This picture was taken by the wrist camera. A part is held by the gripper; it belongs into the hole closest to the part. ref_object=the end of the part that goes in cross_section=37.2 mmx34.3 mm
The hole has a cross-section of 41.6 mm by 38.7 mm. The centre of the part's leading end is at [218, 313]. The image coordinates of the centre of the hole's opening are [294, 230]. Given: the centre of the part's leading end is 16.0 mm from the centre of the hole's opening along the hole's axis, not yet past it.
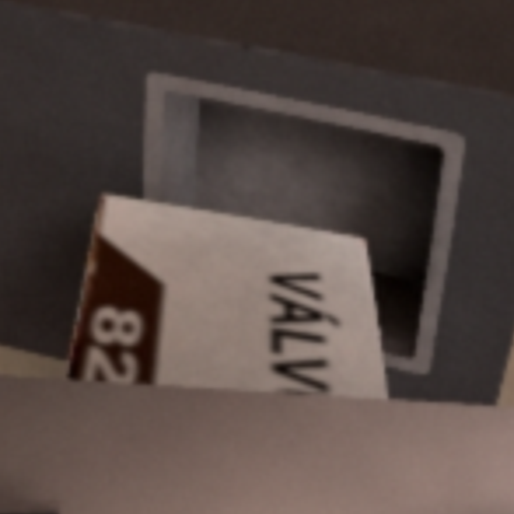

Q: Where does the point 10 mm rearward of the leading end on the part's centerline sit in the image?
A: [216, 361]
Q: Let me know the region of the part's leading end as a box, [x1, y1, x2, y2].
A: [71, 190, 377, 420]
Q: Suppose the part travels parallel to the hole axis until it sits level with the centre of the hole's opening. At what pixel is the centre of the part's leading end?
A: [247, 247]
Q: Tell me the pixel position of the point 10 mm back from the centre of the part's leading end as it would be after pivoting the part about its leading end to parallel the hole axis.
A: [197, 359]
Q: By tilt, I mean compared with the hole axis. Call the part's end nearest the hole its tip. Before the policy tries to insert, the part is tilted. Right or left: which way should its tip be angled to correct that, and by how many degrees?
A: Right, 14 degrees
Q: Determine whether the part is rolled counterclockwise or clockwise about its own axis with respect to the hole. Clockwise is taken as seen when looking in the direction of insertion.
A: Clockwise
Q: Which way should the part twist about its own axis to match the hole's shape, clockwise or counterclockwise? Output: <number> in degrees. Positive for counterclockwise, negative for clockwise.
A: +7
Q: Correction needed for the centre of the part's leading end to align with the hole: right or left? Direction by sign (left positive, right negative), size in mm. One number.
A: -5
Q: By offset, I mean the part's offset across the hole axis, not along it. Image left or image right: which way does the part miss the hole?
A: Image left
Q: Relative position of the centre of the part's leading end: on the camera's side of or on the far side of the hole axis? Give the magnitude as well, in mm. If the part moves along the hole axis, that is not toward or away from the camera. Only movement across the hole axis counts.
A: Far side, 6 mm
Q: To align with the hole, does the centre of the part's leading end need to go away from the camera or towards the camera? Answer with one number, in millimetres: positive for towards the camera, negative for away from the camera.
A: +6
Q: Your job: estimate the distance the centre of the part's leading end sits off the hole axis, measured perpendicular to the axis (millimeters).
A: 8 mm
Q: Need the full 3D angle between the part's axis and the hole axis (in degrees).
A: 14°
